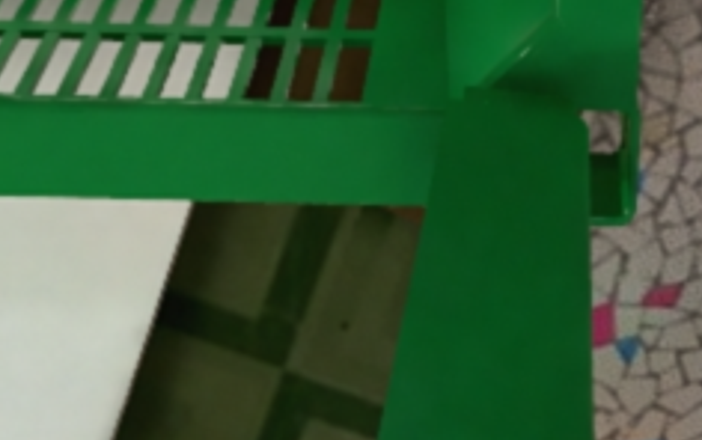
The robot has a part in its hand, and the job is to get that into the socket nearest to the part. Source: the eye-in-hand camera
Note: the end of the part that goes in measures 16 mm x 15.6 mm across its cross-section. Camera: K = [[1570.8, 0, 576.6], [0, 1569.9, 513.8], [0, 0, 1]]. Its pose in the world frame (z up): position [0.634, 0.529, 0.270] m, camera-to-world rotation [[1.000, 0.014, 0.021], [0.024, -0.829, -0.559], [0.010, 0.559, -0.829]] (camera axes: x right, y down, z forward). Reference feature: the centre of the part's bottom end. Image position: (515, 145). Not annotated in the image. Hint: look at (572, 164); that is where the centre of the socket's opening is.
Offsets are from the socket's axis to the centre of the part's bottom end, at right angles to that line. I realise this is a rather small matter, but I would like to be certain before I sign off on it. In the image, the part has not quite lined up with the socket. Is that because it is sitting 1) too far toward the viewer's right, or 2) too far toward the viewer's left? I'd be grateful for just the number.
2

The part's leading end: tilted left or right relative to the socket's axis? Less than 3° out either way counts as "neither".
neither

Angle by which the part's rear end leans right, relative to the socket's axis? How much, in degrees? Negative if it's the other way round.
-0.6

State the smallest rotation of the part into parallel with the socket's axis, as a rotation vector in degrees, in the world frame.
[1, 1, 0]

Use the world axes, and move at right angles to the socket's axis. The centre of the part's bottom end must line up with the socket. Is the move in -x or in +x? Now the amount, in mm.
+x, 8 mm

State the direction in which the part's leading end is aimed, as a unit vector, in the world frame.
[0.01, -0.01, -1.00]

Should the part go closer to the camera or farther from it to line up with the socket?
Farther

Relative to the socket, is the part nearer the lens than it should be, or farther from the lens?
Nearer

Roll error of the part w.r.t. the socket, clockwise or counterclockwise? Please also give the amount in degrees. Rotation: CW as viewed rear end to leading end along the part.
Clockwise, 5.4°

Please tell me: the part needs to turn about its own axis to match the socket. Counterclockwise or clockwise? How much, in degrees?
Counterclockwise, 5.4°

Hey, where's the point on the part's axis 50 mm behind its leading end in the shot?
(501, 299)

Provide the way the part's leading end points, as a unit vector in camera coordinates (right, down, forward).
[0.00, -0.55, 0.83]

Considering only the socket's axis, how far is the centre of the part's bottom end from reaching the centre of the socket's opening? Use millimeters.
2 mm

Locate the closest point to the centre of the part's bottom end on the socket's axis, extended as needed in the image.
(573, 171)

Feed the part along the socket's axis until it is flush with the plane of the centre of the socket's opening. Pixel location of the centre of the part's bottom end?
(516, 138)
